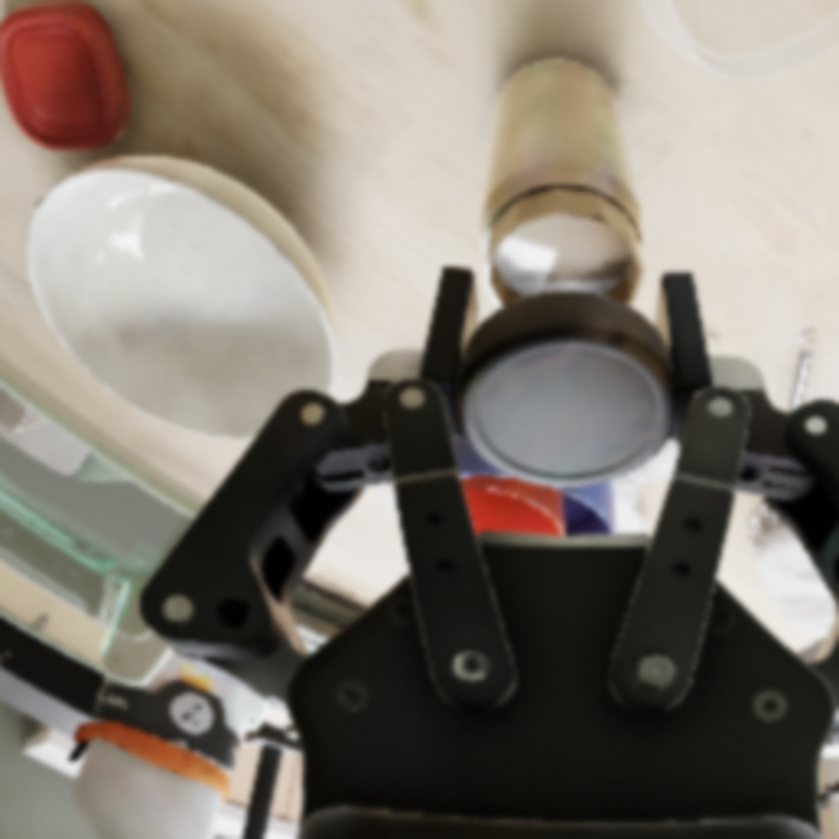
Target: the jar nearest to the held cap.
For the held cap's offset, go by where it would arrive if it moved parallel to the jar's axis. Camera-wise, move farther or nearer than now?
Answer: Nearer
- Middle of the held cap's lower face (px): (566, 375)

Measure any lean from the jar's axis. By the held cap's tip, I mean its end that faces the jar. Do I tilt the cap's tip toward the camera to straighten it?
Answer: Yes.

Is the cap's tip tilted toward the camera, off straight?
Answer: No.
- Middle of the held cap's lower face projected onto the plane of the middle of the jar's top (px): (564, 286)
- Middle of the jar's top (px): (562, 277)
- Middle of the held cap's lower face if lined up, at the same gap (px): (564, 366)
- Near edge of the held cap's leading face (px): (564, 286)
